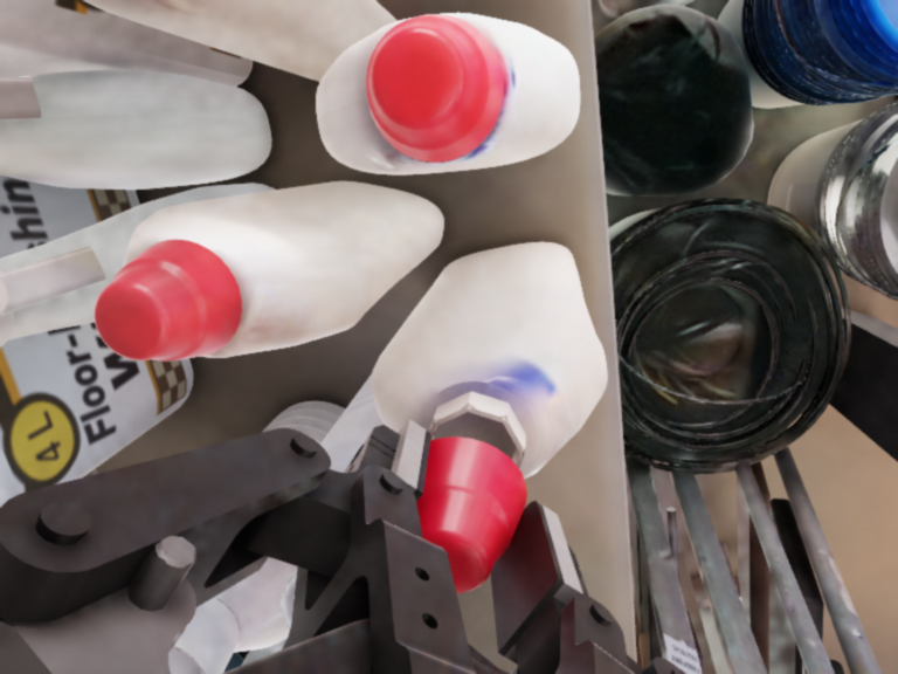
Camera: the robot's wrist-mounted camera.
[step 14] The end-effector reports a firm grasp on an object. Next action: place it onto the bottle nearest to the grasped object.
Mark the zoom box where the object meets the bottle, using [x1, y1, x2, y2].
[310, 370, 580, 640]
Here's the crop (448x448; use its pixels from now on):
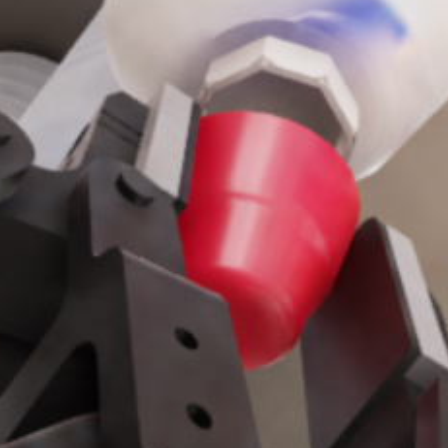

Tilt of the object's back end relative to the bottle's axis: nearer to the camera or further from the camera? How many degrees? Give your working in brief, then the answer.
Leading end at (253, 194)
20 mm back along its center line: (234, 285)
If it were straight, that would be at (238, 264)
The difference has a component of 22.9 px further from the camera
At about 5.87 px/mm, that's 22.9 / 5.87 = 3.9 mm
Its back end leans asin(3.9 / 20) = 11° that way, so its leading end points nearer to the camera
=> 11° further

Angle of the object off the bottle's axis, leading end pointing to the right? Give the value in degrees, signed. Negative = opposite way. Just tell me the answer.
0

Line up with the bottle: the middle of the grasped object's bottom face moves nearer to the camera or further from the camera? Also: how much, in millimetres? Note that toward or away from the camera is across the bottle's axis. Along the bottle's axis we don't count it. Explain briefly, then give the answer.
Leading end at (253, 194), bottle at (270, 142)
Gap along the axis ≈ 4.8 mm
Pushed straight on, it lands at (256, 180)
Its miss has a component of 39.8 px further from the camera
Scale that way ≈ 5.34 px/mm
Offset = 39.8 / 5.34 = 7.5 mm
=> 7.5 mm nearer
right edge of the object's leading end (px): (358, 218)
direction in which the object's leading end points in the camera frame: [0.16, -0.46, 0.87]
